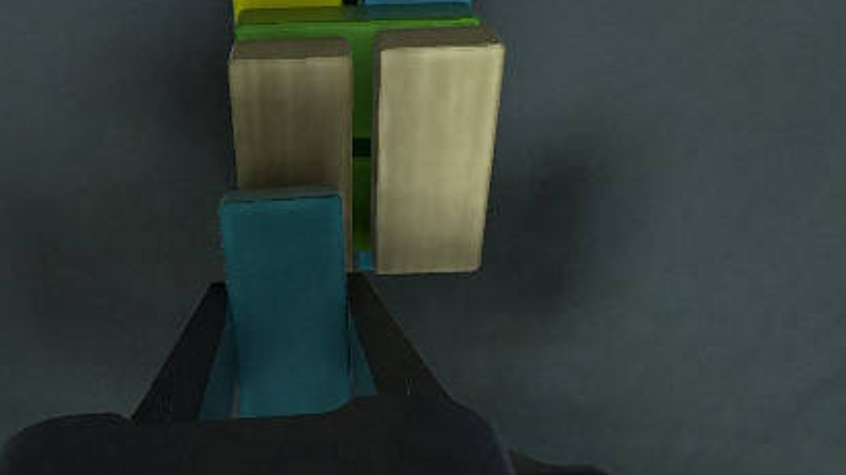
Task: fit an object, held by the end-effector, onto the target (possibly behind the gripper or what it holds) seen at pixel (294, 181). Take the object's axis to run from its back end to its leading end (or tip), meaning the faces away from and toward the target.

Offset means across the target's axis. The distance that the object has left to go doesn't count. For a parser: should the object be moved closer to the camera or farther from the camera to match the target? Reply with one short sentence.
It should be moved closer to the camera.
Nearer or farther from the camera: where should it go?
nearer
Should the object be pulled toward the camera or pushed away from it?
pulled
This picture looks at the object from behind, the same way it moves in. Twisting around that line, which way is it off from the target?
Counterclockwise.
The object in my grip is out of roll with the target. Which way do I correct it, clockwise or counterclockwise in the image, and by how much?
Clockwise, by 2°.
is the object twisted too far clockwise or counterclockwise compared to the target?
counterclockwise
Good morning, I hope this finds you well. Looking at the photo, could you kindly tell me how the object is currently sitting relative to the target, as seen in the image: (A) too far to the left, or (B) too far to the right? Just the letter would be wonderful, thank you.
A
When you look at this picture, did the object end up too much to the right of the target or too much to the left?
left
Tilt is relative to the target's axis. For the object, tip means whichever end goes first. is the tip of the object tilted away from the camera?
yes
